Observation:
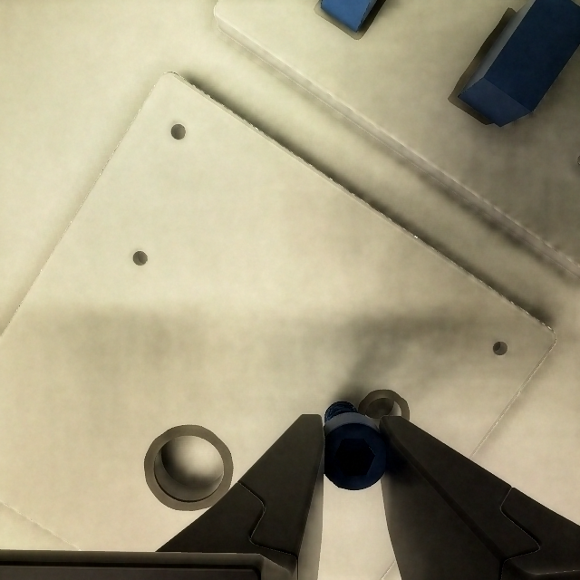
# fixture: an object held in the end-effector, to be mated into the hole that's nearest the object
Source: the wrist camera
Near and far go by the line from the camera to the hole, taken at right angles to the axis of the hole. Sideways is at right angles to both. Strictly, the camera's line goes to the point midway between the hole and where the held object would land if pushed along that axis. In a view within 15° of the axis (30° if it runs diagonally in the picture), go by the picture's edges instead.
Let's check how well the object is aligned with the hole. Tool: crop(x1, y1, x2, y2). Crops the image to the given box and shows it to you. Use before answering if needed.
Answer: crop(230, 320, 450, 540)
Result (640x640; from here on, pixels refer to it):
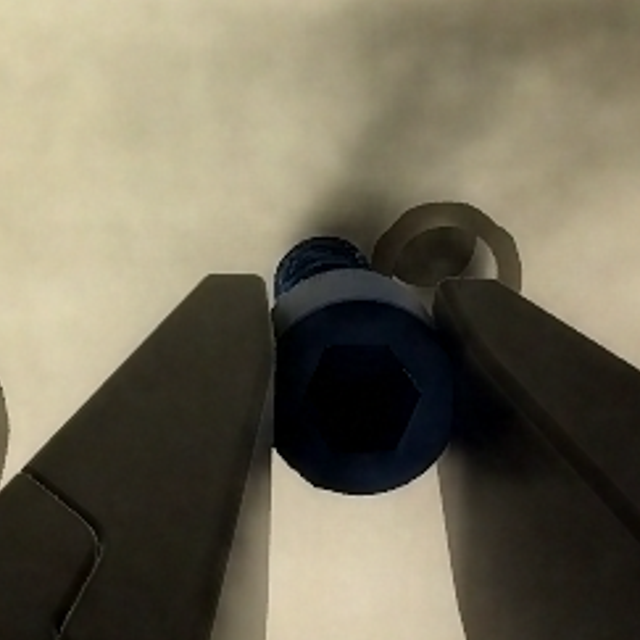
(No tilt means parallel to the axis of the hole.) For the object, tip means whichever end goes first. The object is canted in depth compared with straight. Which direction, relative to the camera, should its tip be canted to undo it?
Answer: Toward the camera
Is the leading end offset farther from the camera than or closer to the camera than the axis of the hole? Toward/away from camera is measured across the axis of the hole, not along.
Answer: closer
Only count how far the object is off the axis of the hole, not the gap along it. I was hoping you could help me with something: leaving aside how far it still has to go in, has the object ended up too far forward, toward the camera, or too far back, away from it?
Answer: forward
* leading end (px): [323, 284]
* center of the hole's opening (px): [445, 277]
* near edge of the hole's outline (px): [427, 229]
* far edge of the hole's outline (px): [463, 325]
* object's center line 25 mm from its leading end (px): [355, 382]
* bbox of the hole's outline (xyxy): [392, 226, 498, 328]
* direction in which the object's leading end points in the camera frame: [0.01, -0.02, 1.00]
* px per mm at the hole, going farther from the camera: 11.6
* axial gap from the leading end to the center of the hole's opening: 2 mm
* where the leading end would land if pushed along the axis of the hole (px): [320, 274]
